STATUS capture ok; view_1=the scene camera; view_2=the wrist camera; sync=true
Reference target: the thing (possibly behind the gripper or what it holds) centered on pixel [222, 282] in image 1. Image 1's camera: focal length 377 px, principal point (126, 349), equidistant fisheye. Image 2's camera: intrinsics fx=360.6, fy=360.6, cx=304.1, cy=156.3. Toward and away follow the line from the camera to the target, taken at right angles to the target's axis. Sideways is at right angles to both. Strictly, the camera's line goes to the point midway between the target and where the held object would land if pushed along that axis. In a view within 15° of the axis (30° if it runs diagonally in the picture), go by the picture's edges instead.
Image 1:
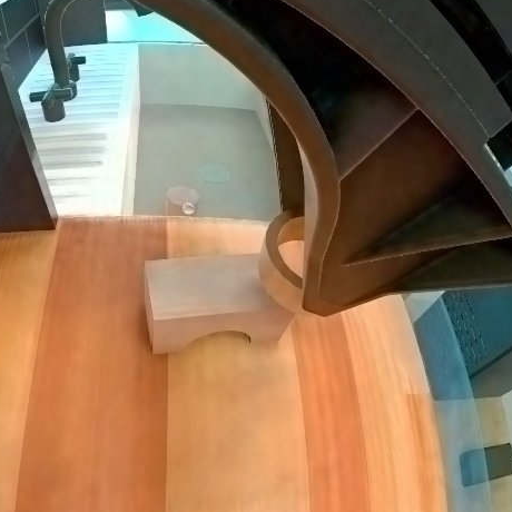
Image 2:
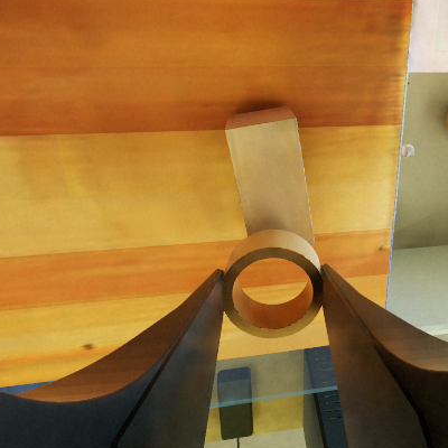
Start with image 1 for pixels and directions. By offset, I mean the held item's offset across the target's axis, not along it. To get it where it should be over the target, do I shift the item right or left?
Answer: left
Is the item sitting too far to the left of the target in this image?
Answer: No
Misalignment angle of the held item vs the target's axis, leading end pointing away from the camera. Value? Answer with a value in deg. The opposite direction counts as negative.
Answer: 6
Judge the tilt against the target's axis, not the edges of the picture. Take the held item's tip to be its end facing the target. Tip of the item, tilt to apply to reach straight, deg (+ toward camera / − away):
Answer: 6°
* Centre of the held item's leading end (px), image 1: (306, 271)
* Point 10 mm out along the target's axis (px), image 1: (226, 266)
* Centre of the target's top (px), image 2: (273, 191)
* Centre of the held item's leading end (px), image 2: (273, 272)
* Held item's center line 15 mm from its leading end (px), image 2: (272, 294)
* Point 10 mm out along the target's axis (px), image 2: (275, 201)
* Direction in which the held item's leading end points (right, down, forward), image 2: [-0.07, -0.24, 0.97]
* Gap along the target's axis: 11.7 mm
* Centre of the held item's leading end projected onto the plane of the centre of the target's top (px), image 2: (271, 257)
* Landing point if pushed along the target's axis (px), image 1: (297, 289)
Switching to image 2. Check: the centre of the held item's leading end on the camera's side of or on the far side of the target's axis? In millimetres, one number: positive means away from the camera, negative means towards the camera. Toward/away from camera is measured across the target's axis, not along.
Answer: 31.6
